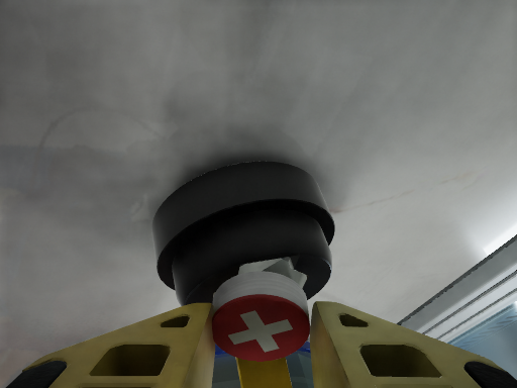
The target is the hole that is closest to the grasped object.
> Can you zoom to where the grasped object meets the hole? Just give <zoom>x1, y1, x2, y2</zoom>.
<zoom>160, 158, 390, 388</zoom>
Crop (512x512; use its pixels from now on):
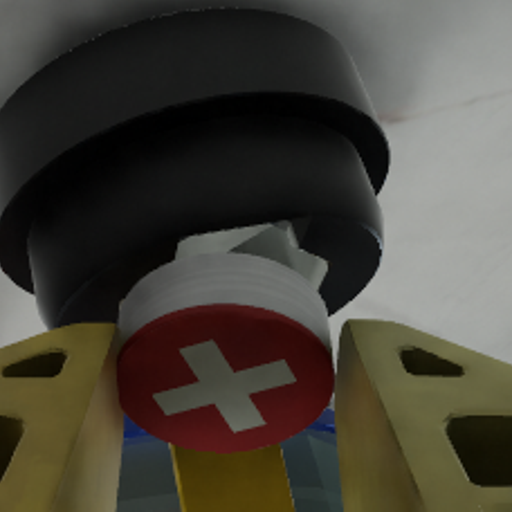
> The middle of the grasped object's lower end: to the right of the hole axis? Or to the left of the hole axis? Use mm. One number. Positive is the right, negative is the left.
-1.0
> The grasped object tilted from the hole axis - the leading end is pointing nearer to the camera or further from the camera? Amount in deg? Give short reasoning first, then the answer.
If it were straight, the grasped object would be seen about 69° from end-on
It's seen about 49° from end-on
Its rear end leans 69 - 49 = 20° nearer to the camera, so its leading end points further from the camera
Final answer: further, 20°
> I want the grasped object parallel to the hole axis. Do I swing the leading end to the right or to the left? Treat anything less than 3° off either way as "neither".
left
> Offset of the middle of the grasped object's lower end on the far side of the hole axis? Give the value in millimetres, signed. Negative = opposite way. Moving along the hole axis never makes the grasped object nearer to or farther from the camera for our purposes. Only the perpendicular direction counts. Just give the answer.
-12.3
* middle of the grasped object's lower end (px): [223, 324]
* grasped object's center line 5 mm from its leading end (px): [223, 363]
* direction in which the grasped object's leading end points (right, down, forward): [0.00, -0.57, 0.82]
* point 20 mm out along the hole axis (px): [272, 462]
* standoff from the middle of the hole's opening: 8.3 mm
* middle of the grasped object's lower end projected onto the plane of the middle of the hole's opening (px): [204, 255]
